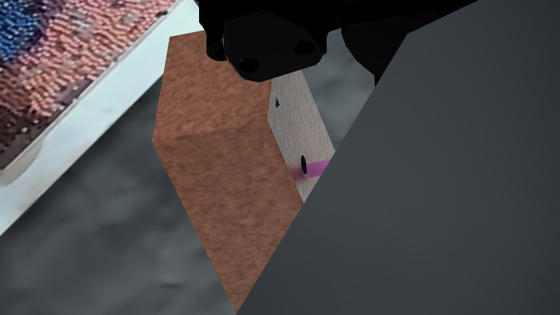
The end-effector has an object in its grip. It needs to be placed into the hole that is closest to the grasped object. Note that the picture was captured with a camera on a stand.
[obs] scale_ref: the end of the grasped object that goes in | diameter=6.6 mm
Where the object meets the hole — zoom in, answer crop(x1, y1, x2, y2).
crop(260, 130, 360, 230)
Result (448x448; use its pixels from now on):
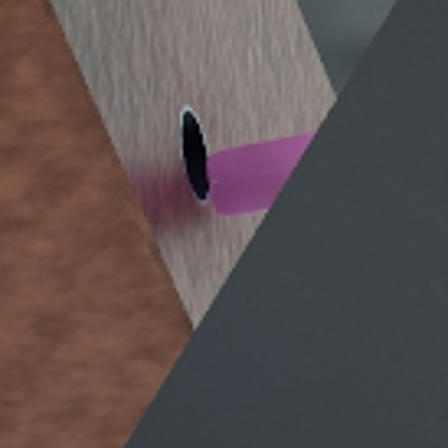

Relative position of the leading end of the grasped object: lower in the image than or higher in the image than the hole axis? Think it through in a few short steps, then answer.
Leading end at [214, 185], hole at [195, 155]
Gap along the axis ≈ 0.8 mm
Pushed straight in, it lands at [204, 187]
Its miss has a component of 33.0 px toward the bottom of the picture
Scale that way ≈ 12.72 px/mm
Offset = 33.0 / 12.72 = 2.6 mm
Answer: lower

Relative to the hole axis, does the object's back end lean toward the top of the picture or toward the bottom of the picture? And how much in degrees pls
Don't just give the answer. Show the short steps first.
Leading end at [214, 185]
10 mm back along its center line: [337, 163]
If it were straight, that would be at [335, 164]
The difference has a component of 0.7 px toward the top of the picture
At about 12.76 px/mm, that's 0.7 / 12.76 = 0.1 mm
Its back end leans asin(0.1 / 10) = 1° that way, so its leading end points toward the bottom of the picture
Answer: 1° up
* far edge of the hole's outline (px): [206, 153]
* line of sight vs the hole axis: 75°
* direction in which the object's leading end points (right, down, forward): [-0.97, 0.18, 0.18]
